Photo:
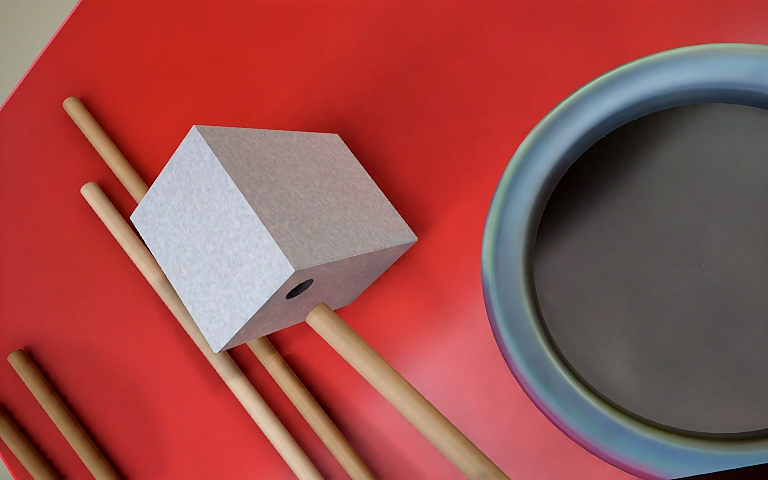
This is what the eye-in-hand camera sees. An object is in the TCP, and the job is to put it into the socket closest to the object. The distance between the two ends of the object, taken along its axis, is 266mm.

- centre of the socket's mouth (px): (299, 289)
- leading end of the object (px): (314, 310)
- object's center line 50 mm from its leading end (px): (464, 454)
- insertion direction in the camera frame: [-0.58, -0.78, 0.24]
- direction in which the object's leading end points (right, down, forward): [-0.73, -0.64, 0.24]
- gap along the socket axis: 5.6 mm
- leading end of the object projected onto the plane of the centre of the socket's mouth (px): (301, 293)
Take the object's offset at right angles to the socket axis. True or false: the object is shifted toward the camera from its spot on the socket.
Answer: False
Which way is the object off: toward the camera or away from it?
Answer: Away from the camera, 4.6 mm.
